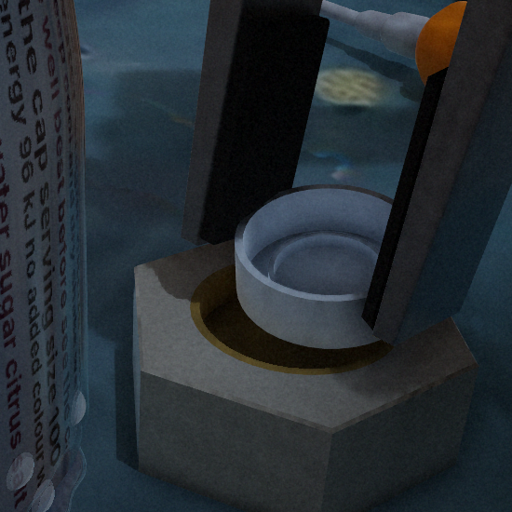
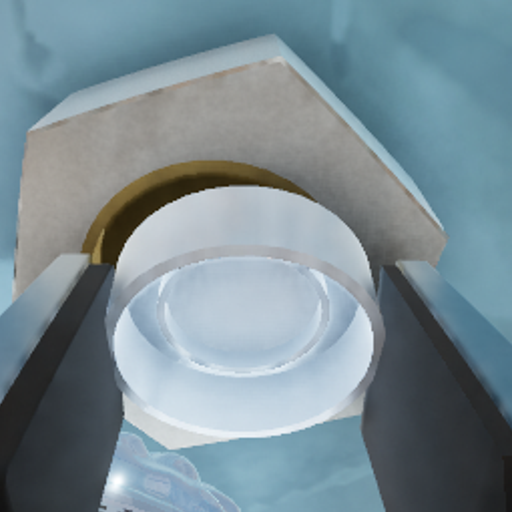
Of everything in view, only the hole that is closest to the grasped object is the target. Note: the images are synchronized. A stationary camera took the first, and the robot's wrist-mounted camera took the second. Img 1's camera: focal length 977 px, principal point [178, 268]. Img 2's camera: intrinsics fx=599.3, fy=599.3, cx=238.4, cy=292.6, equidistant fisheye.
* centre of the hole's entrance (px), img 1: [295, 310]
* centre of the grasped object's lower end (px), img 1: [327, 288]
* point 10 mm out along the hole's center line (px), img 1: [300, 265]
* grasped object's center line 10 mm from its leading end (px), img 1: [329, 247]
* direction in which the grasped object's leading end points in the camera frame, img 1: [0.07, 0.77, 0.63]
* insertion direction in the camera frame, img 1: [-0.04, 0.86, 0.51]
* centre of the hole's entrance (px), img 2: [214, 292]
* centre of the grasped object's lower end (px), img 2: [242, 290]
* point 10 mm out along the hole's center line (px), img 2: [210, 332]
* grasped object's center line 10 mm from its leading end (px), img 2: [243, 345]
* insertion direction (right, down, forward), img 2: [0.02, -0.53, 0.85]
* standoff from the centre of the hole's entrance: 0.0052 m
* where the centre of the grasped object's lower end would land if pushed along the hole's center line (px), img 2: [243, 271]
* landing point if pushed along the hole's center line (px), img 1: [324, 312]

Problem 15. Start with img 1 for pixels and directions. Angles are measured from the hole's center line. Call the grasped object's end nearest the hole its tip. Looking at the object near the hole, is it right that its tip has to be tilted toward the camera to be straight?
Yes

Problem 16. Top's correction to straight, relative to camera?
10° away from the camera.

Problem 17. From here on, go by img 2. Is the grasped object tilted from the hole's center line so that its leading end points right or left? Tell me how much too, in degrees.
left, 2 degrees
